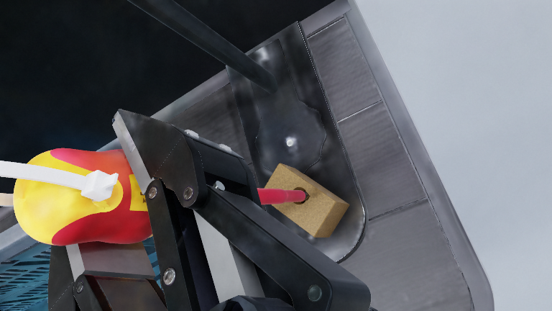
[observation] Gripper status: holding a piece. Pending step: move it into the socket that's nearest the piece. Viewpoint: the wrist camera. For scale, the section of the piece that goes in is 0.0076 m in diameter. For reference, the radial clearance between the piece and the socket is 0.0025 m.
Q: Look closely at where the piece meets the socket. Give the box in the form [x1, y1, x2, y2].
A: [260, 150, 360, 250]
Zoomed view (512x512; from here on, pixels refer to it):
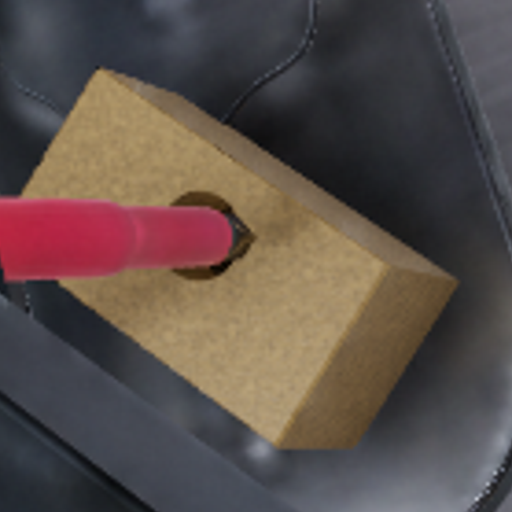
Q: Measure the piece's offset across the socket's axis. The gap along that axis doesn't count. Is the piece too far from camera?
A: No
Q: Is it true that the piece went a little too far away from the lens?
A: No
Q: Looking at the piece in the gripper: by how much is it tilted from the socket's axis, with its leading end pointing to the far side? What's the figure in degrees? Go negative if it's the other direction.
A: 1
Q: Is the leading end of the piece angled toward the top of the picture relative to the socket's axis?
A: Yes
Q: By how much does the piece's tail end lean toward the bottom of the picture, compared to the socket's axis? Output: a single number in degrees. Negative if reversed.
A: 5
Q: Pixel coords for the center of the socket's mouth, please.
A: (198, 235)
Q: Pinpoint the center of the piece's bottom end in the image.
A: (252, 237)
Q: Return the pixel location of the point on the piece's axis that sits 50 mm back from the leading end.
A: (92, 239)
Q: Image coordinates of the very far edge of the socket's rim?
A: (158, 226)
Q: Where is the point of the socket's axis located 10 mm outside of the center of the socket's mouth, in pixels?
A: (169, 229)
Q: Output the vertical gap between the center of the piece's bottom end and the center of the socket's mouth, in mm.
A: 0 mm
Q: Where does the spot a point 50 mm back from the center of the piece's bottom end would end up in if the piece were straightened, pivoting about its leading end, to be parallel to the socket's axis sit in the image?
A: (92, 200)
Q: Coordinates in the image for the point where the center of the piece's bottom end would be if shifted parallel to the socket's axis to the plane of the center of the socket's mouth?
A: (254, 237)
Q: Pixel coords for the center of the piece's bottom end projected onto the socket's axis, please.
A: (197, 235)
